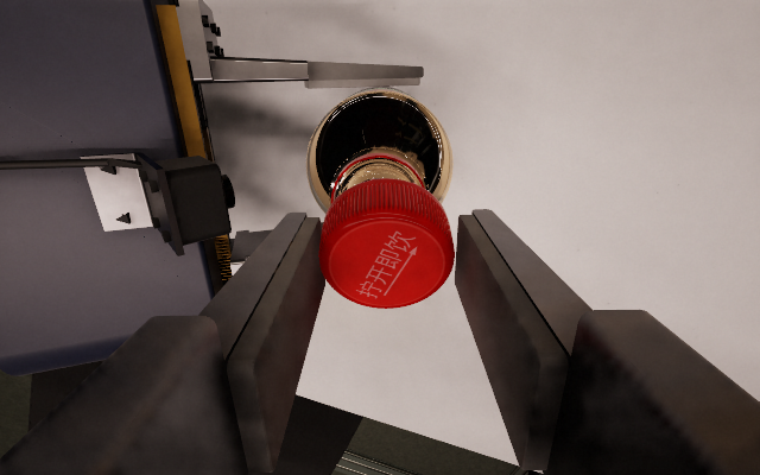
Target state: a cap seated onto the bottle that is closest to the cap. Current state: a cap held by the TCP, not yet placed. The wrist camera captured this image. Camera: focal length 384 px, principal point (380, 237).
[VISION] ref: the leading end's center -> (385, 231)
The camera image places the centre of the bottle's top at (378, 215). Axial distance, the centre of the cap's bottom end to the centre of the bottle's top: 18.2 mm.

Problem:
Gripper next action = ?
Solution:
Swing the cap's rear end 16° closer to the camera, pivoting on its leading end. Shift the cap 1.9 mm left and 2.6 mm farther from the camera. Then slide it straight on.
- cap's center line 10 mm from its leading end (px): (386, 259)
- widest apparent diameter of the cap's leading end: 124 px
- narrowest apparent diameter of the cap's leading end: 99 px
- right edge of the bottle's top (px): (422, 215)
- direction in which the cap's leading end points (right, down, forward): [-0.01, -0.62, 0.78]
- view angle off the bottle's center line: 20°
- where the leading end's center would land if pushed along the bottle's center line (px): (385, 207)
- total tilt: 16°
